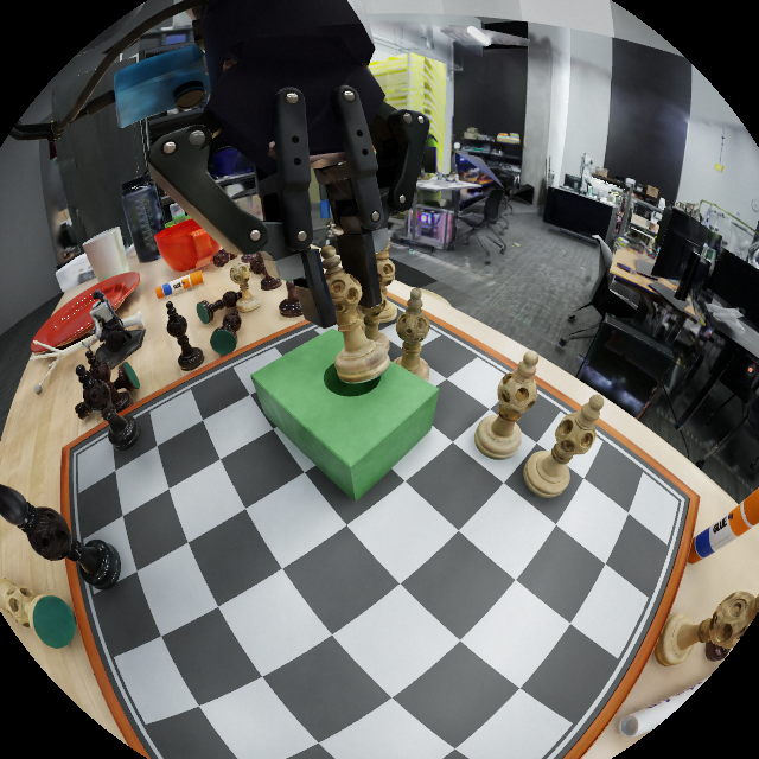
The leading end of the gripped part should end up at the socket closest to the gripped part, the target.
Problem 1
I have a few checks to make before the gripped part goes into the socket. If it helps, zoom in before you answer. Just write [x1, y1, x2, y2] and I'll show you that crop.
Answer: [230, 210, 460, 440]
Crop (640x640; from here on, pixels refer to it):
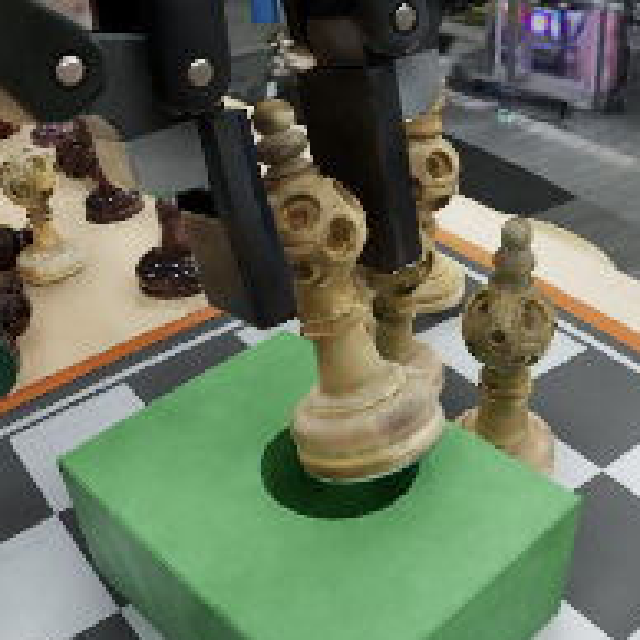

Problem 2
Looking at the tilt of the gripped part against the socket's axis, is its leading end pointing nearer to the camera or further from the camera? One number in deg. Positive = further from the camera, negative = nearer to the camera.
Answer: -14

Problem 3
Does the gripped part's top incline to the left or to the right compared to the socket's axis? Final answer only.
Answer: left
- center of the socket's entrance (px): [339, 461]
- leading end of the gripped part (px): [374, 444]
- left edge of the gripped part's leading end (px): [302, 465]
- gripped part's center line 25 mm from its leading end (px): [335, 327]
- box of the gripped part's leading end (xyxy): [303, 408, 447, 486]
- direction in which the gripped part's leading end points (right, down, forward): [0.26, 0.84, 0.48]
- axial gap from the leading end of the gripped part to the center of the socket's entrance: 5 mm
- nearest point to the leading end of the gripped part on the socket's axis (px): [337, 443]
